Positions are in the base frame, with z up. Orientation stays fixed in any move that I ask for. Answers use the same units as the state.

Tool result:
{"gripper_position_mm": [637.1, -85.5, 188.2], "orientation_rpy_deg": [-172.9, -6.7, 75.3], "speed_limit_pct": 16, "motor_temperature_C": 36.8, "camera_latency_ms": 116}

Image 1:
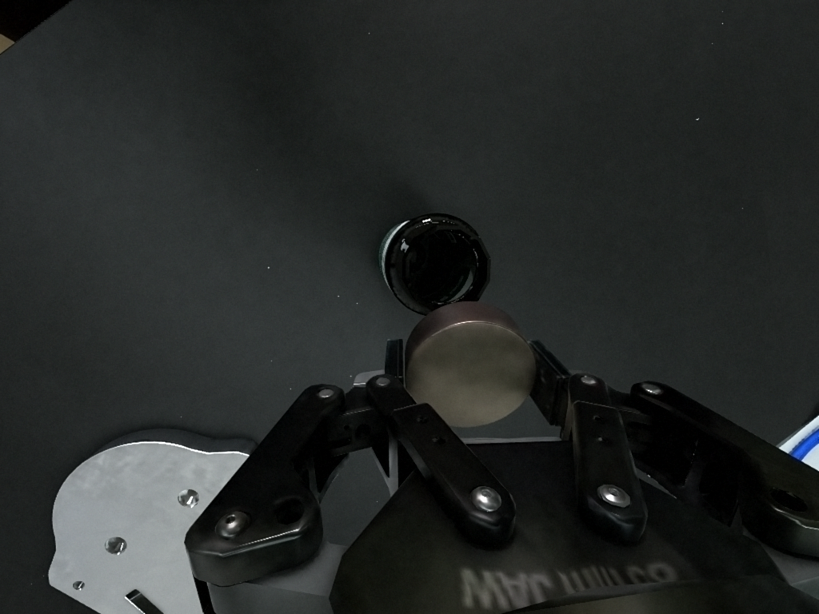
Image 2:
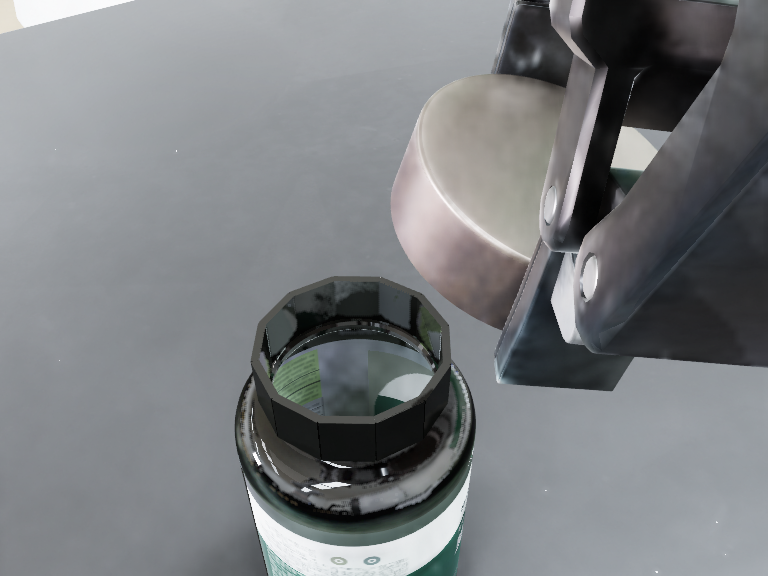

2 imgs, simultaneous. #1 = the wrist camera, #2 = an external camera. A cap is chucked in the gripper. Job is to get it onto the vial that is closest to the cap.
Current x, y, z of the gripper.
[637.1, -85.5, 188.2]
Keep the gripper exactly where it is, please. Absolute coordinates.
[637.1, -85.5, 188.2]
